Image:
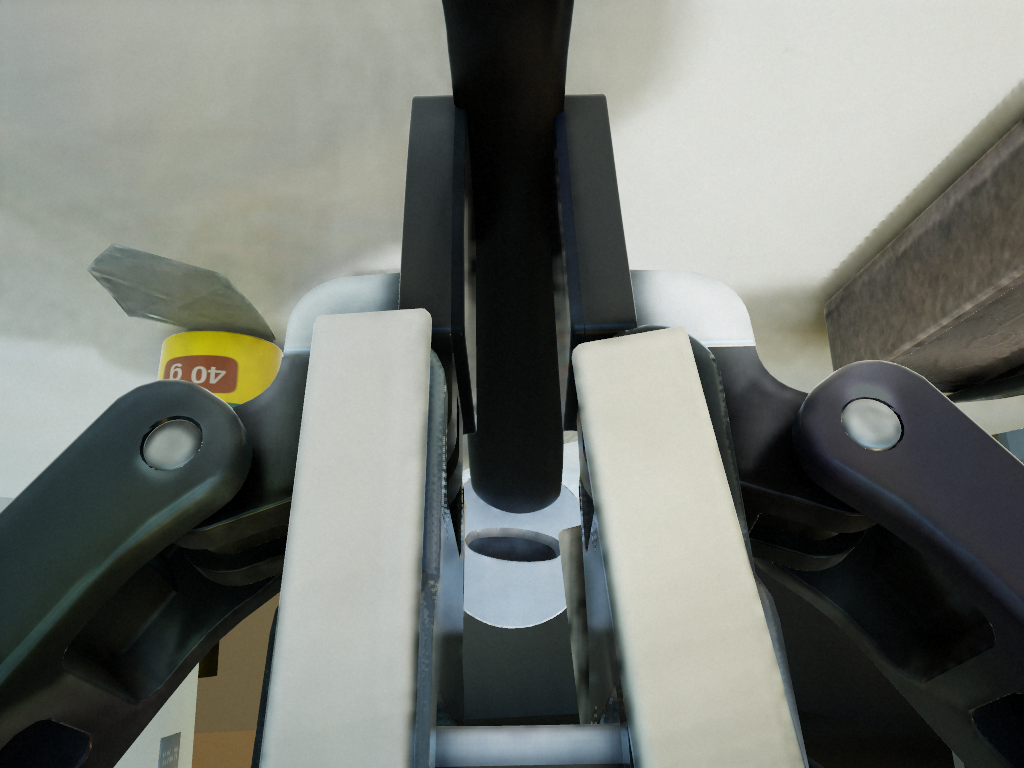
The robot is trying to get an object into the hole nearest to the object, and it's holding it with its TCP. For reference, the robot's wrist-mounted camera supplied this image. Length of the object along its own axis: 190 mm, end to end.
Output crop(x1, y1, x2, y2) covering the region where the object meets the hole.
crop(330, 320, 650, 640)
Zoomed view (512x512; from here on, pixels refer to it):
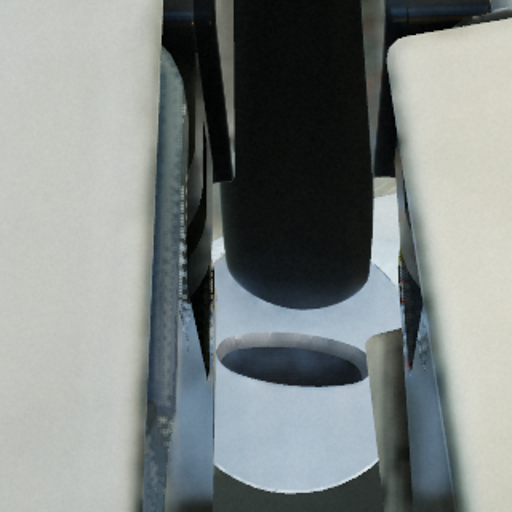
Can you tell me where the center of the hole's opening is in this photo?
[294, 359]
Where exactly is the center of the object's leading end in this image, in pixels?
[296, 302]
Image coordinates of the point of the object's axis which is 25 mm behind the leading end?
[298, 206]
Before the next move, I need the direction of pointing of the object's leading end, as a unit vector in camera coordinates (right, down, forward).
[0.00, 0.60, 0.80]
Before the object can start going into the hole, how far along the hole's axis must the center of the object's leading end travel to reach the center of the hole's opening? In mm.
Hard to tell from nearly end-on: probably 0 to 17 mm. A side view would help.
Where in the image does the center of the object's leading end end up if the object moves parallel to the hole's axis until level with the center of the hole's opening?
[294, 315]
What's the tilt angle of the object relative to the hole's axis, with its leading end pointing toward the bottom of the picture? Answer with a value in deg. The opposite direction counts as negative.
20
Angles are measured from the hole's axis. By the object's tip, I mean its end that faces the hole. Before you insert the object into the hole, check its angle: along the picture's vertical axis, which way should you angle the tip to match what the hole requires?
Up
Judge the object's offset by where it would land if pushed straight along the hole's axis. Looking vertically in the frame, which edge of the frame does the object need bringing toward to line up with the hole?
The bottom edge
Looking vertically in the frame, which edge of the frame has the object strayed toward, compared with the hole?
The top edge
